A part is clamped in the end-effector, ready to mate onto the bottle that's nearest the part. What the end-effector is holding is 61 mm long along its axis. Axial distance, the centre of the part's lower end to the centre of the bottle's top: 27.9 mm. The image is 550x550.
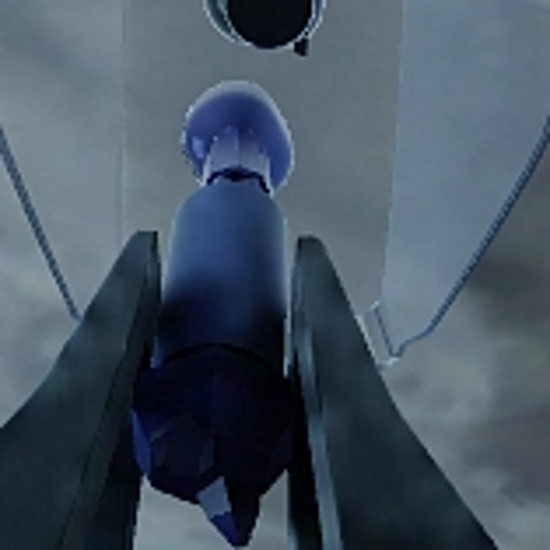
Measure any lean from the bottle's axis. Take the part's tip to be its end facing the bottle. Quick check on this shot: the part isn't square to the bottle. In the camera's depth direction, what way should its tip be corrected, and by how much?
Away from the camera, 14°
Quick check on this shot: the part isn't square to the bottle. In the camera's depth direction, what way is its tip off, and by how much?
Toward the camera, 14°
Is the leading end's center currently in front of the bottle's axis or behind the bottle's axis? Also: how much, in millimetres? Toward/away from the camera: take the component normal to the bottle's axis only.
In front, 3 mm
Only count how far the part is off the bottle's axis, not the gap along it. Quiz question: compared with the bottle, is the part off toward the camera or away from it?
Toward it
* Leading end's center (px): (230, 229)
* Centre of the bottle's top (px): (235, 200)
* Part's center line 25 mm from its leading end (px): (222, 319)
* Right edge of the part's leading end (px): (287, 234)
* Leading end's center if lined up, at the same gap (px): (231, 245)
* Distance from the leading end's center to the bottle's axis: 3 mm
